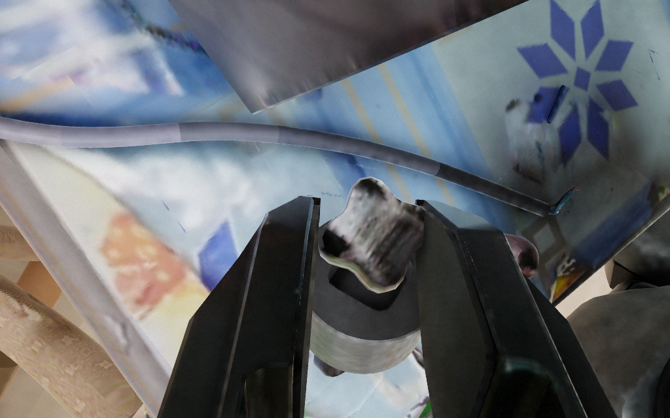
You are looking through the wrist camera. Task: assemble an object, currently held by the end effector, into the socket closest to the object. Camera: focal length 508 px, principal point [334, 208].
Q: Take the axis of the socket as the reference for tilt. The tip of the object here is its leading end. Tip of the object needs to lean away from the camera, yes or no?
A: No
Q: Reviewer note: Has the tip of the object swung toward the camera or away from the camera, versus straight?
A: The tip has swung 24.8° away from the camera.
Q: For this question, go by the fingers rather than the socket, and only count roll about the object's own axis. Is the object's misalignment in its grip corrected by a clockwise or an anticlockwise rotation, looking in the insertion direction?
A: Anticlockwise
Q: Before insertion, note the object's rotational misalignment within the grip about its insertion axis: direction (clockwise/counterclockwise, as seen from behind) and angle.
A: Clockwise, 31.3°
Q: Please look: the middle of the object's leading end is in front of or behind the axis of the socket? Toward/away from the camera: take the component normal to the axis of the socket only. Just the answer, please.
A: in front
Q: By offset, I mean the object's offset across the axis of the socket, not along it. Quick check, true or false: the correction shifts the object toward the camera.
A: False
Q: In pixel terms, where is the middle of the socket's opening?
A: [370, 271]
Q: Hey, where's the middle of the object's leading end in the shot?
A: [371, 240]
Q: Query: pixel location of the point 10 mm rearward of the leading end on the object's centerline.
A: [376, 233]
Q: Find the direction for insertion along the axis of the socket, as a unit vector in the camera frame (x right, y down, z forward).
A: [-0.09, 0.59, 0.80]
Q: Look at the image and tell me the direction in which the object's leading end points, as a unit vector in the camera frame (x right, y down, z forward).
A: [-0.03, 0.20, 0.98]
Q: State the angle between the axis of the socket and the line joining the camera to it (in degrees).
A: 30.9 degrees
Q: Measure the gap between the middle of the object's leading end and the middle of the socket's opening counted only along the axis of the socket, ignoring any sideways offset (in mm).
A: 29.0 mm
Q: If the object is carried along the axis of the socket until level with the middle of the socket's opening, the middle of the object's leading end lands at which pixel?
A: [355, 300]
